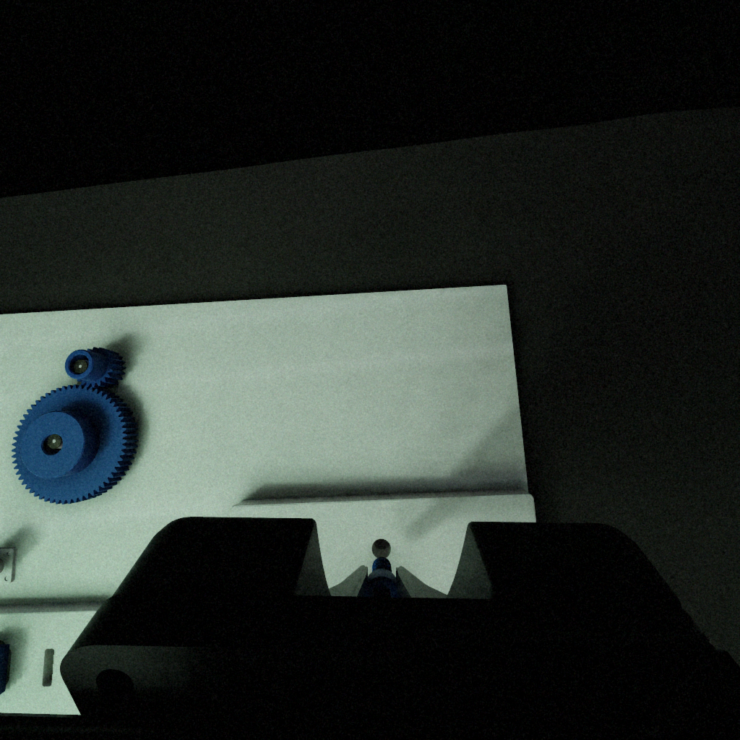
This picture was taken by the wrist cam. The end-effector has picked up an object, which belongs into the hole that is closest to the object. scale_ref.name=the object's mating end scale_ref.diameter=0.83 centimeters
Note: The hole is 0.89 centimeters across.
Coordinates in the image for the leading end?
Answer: x=381, y=566
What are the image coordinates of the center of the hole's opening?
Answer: x=381, y=548
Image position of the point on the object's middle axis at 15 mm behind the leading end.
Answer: x=381, y=580
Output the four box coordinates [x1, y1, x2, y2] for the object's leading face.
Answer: [372, 556, 391, 576]
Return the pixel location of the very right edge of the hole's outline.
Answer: x=390, y=549
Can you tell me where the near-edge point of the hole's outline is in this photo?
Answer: x=381, y=538
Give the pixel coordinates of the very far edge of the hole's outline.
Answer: x=381, y=558
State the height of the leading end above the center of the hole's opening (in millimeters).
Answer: 17.6
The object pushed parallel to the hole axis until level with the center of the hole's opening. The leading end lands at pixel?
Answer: x=382, y=553
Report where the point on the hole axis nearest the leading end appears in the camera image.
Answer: x=380, y=561
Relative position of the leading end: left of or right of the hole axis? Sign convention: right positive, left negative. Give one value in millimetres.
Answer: 0.4
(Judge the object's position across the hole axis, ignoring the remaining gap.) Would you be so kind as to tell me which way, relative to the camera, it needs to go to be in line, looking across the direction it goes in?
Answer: Toward the camera
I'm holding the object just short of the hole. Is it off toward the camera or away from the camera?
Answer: It's off away from the camera.
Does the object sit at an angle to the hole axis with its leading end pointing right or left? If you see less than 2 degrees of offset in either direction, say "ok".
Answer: ok
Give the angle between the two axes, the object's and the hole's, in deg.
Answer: 0
